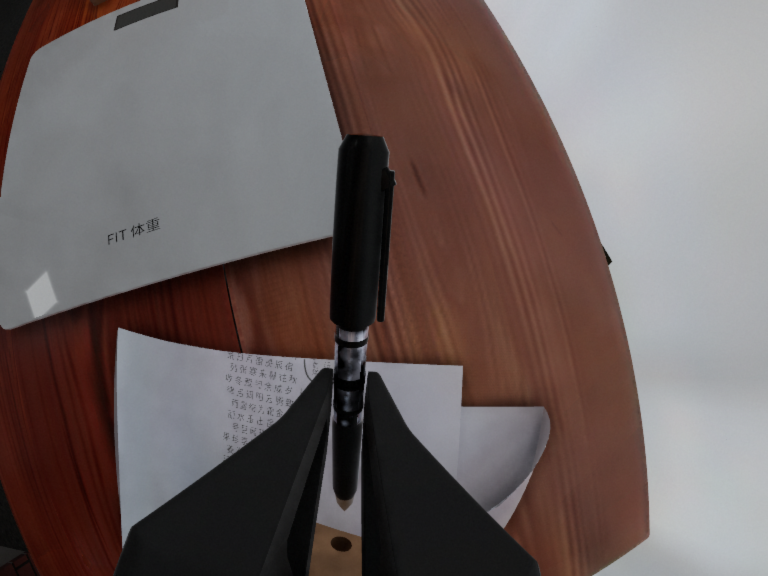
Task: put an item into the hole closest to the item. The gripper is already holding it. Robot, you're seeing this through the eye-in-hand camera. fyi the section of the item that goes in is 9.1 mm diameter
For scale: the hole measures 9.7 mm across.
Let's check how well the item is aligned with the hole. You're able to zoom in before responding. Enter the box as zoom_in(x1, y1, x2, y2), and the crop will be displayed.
zoom_in(270, 446, 400, 576)
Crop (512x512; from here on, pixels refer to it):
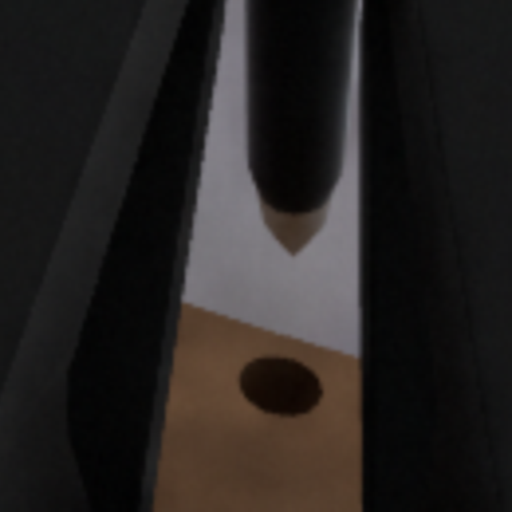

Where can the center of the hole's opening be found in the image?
[280, 385]

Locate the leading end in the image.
[293, 257]

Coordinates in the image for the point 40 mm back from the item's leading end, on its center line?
[299, 28]

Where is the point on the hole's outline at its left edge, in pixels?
[239, 374]

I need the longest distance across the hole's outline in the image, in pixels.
85 px

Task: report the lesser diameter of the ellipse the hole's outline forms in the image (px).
57 px

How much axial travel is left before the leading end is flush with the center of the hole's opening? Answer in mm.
22.1 mm

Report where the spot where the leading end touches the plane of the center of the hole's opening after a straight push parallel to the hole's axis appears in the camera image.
[258, 384]

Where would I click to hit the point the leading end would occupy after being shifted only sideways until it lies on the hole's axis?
[316, 259]

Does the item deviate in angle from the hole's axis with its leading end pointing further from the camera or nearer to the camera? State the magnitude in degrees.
further, 17°

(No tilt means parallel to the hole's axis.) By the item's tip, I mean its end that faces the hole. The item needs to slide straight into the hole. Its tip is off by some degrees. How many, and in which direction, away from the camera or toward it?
17 degrees, away from the camera.

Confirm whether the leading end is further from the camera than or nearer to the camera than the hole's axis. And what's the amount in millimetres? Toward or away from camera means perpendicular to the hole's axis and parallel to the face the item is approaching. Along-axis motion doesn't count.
nearer, 0.7 mm
